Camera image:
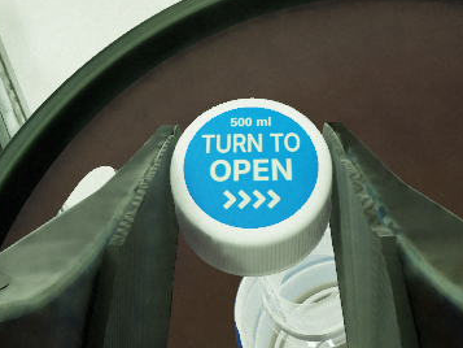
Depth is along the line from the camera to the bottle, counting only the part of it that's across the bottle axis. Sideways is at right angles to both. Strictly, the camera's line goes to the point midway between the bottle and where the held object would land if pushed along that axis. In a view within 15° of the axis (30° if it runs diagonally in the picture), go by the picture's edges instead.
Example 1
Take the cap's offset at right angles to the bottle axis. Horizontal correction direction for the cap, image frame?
right
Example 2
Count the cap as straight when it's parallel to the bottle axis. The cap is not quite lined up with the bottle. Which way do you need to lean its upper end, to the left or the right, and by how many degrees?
To the left, 9.9°
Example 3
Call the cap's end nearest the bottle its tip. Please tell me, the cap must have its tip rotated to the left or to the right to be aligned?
To the right.
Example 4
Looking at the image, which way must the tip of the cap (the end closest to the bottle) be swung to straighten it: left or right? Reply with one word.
right
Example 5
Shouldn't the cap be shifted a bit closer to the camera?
No
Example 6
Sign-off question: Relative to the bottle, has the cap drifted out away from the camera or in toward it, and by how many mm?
In toward the camera, 4.4 mm
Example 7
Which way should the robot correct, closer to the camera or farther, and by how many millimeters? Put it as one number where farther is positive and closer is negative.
+4.4 mm
